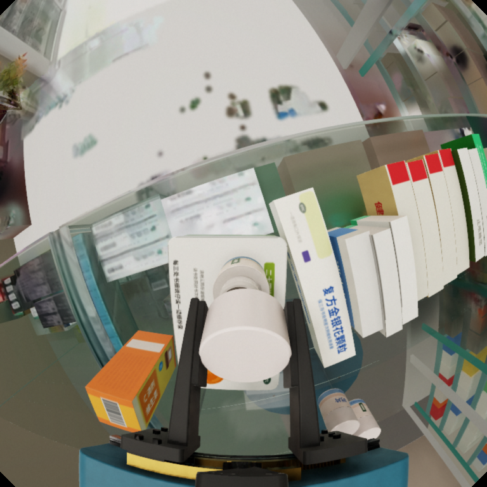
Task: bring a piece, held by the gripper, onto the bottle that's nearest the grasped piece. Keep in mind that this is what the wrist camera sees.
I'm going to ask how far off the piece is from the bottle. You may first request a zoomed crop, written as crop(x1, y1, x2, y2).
crop(170, 270, 290, 390)
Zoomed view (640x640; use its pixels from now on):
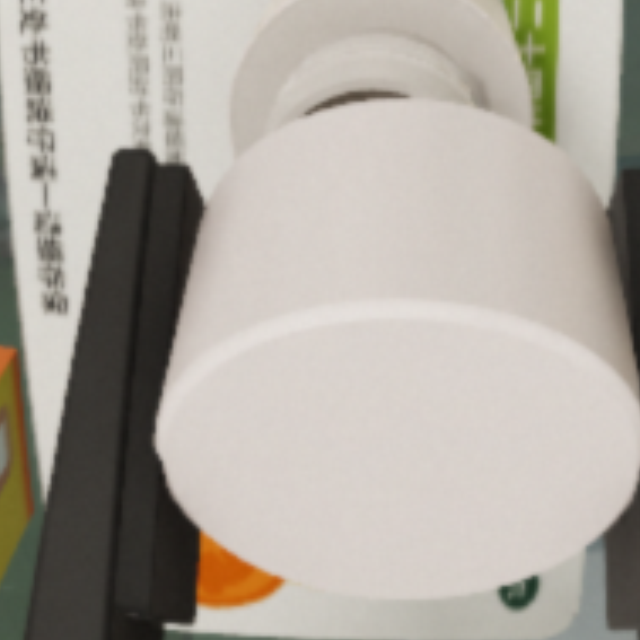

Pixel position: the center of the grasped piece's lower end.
[405, 264]

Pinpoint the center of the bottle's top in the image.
[373, 187]

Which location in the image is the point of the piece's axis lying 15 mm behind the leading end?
[403, 377]

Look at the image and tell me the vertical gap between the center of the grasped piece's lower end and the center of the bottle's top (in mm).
20.2 mm

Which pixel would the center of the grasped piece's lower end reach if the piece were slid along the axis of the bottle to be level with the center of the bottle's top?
[407, 189]

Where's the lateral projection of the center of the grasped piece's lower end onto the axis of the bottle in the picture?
[366, 262]

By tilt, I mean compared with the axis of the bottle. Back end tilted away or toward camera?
away

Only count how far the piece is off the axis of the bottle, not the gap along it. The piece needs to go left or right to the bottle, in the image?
Left

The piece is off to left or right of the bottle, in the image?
Right

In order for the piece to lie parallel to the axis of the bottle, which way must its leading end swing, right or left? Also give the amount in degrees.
Right, 1 degree
